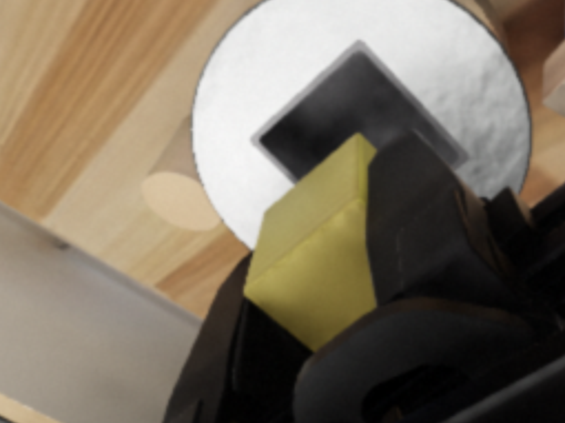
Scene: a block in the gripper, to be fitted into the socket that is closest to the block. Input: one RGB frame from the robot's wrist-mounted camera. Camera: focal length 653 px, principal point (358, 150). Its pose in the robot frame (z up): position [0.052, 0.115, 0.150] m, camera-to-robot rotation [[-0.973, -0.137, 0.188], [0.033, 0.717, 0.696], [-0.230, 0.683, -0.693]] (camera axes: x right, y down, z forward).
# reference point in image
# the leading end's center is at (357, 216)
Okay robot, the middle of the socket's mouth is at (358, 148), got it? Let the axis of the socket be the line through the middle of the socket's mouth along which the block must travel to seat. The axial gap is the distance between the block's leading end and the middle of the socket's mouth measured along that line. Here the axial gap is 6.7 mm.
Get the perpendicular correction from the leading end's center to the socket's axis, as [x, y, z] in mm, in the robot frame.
[0.7, -12.0, -4.6]
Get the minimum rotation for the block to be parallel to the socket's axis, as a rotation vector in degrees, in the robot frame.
[1, 3, 1]
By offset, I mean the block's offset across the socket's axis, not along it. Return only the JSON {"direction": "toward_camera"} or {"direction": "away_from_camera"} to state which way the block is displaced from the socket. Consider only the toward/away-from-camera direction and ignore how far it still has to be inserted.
{"direction": "away_from_camera"}
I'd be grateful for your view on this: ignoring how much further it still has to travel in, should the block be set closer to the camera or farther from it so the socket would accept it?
closer
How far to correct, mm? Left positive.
2 mm
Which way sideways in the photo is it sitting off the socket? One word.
right
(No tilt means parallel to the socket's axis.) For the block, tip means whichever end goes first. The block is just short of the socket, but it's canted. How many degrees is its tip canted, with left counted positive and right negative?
+3.5°
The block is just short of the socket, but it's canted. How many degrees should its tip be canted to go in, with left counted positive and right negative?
-3.5°
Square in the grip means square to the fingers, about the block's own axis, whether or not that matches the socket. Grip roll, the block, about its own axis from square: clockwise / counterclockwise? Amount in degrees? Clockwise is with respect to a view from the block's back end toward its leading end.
1.0° clockwise
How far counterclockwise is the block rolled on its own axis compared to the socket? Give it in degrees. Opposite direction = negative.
-0.4
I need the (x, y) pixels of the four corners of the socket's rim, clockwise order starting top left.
(256, 140), (359, 47), (461, 156), (358, 237)
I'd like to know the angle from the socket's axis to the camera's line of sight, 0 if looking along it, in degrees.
23.1
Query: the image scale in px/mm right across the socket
4.7
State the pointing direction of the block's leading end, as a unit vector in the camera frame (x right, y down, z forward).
[0.00, -0.41, 0.91]
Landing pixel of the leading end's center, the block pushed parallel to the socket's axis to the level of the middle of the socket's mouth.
(359, 202)
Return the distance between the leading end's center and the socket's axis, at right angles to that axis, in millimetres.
13
